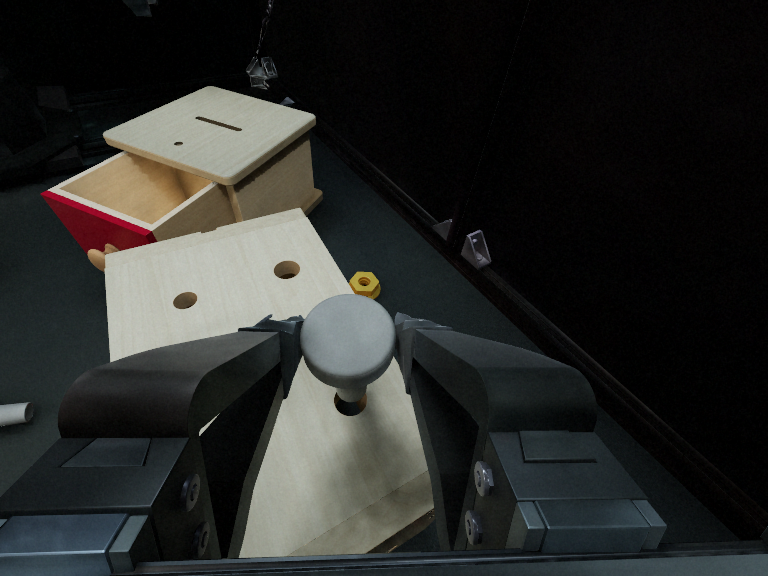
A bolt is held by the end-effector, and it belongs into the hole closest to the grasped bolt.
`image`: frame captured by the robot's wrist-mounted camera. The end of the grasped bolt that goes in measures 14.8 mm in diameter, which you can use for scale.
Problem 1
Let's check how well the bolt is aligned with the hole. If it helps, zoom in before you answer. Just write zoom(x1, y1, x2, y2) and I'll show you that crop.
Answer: zoom(290, 310, 430, 450)
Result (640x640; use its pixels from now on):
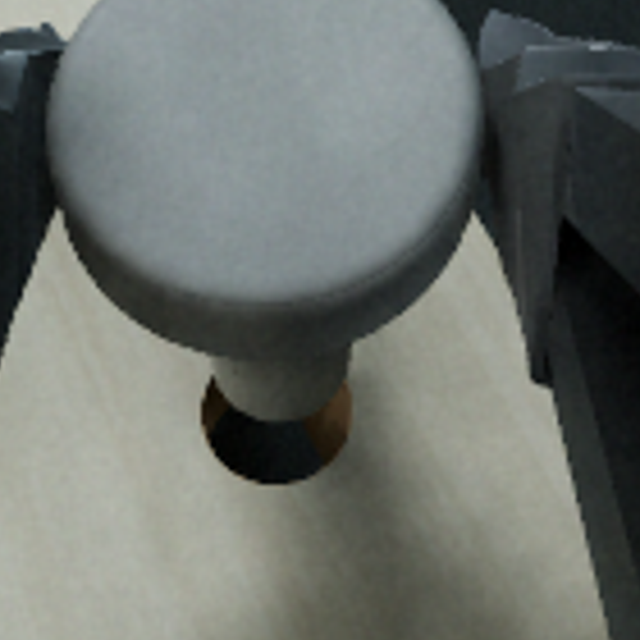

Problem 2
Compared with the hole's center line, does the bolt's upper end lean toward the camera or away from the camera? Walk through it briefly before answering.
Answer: If it were straight, the bolt would be seen about 25° from end-on
It's seen about 20° from end-on
Its upper end leans 25 - 20 = 5° toward the camera, so its bottom points away from the camera
Final answer: Toward

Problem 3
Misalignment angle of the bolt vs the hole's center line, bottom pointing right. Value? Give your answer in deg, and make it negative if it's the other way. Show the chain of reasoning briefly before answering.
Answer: Bottom at [281, 354]
50 mm back along its center line: [268, 129]
If it were straight, that would be at [285, 78]
The difference has a component of 16.3 px left
At about 12.6 px/mm, that's 16.3 / 12.6 = 1.3 mm
Its upper end leans asin(1.3 / 50) = 1° that way, so its bottom points right
Final answer: 1

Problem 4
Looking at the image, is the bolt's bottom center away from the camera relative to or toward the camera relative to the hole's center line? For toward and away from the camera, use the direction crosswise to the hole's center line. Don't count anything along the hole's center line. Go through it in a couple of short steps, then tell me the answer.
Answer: Bottom at [281, 354], hole at [277, 410]
Gap along the axis ≈ 4.4 mm
Pushed straight in, it lands at [280, 372]
Its miss has a component of 38.2 px away from the camera
Scale that way ≈ 9.08 px/mm
Offset = 38.2 / 9.08 = 4.2 mm
Final answer: Away

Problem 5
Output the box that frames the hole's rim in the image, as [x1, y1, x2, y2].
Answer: [202, 341, 351, 484]

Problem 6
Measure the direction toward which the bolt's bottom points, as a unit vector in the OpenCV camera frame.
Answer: [-0.05, 0.58, 0.81]

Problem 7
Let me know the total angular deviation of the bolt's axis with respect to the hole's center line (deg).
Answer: 6 degrees
